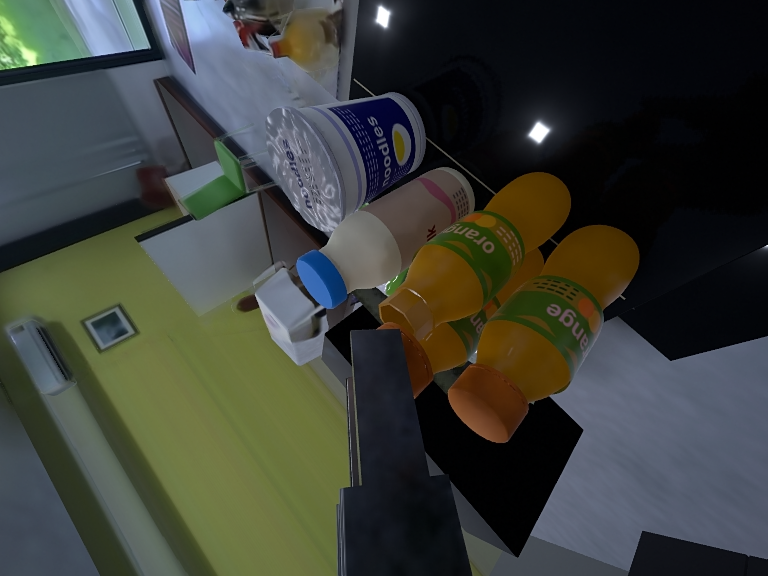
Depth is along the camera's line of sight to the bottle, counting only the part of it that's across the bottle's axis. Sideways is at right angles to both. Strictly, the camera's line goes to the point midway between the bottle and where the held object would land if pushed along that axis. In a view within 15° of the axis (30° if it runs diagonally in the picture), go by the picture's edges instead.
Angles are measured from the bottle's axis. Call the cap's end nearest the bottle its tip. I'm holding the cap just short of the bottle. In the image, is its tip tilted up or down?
Down

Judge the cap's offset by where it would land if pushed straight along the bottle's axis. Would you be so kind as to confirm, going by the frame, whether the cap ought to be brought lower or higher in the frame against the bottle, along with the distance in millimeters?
Higher, 12.7 mm

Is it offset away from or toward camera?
Toward

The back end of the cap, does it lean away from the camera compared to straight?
No

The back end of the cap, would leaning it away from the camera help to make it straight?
Yes
